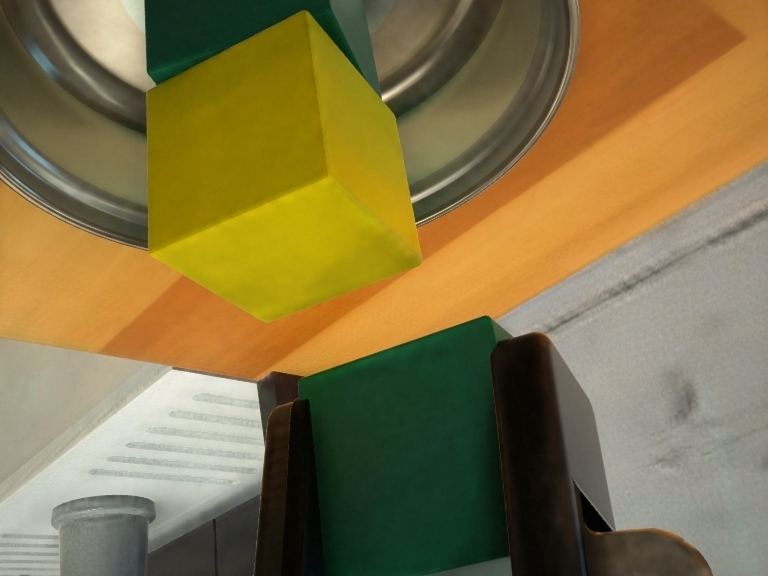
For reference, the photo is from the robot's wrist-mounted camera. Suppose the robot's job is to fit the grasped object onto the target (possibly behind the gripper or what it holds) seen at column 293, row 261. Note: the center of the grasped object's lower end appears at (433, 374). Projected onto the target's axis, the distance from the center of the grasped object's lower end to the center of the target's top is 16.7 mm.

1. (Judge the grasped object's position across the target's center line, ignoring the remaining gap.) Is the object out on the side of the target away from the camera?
Yes

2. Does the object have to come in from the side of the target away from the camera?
Yes

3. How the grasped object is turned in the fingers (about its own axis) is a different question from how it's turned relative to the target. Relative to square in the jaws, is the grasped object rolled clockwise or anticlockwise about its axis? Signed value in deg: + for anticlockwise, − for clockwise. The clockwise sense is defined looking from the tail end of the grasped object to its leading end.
+1

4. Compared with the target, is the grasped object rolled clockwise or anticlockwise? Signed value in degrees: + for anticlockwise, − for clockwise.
+1

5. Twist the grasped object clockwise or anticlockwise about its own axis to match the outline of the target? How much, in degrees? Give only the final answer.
1° clockwise

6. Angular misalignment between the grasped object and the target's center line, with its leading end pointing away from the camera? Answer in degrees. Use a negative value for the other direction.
-1

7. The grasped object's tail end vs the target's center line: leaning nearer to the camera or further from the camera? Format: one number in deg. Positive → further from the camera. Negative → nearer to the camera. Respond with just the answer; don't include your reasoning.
+1

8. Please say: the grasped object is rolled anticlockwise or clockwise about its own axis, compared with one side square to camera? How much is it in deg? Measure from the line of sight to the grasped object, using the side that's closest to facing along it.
22° anticlockwise

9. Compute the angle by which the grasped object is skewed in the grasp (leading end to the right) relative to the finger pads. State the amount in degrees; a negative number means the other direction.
-2

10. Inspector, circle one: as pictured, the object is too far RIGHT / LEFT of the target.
Right

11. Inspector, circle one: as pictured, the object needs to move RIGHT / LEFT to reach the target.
Left
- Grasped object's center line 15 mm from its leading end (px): (451, 475)
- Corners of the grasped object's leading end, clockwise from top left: (294, 378), (488, 311), (558, 371), (392, 422)
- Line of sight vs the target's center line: 60°
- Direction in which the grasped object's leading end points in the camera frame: [-0.14, -0.88, 0.45]
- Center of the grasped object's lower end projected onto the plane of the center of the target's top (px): (415, 275)
